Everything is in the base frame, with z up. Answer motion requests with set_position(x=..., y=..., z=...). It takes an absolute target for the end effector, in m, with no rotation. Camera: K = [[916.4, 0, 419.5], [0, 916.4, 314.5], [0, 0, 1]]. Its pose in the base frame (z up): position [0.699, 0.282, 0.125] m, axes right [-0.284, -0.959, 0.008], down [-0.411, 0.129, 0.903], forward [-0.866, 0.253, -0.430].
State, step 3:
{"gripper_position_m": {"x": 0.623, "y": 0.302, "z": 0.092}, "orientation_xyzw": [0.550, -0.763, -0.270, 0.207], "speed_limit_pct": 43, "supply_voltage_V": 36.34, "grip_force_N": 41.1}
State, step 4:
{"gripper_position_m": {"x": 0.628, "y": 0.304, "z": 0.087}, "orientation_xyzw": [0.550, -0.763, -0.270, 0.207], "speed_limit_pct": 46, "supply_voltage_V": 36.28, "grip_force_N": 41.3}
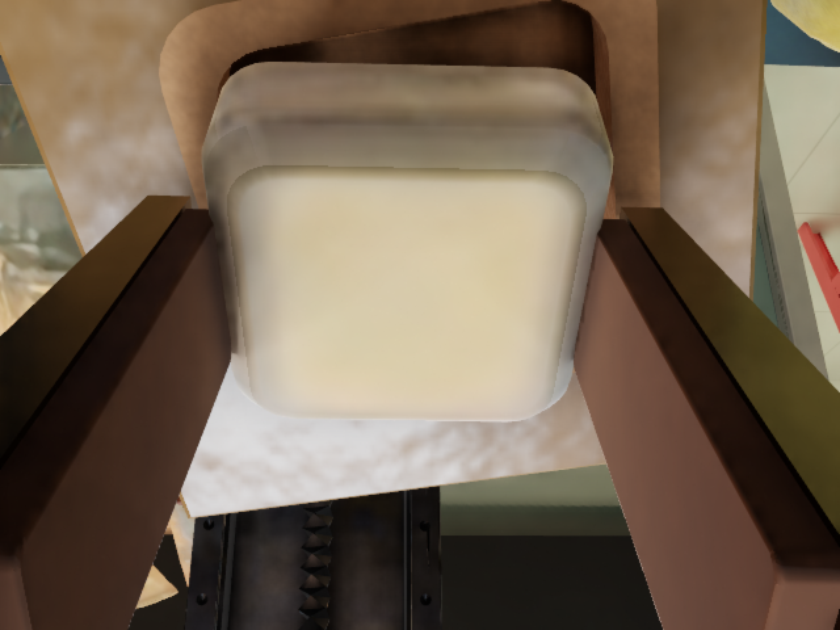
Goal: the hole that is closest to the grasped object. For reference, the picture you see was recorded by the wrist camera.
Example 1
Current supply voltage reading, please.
36.28 V
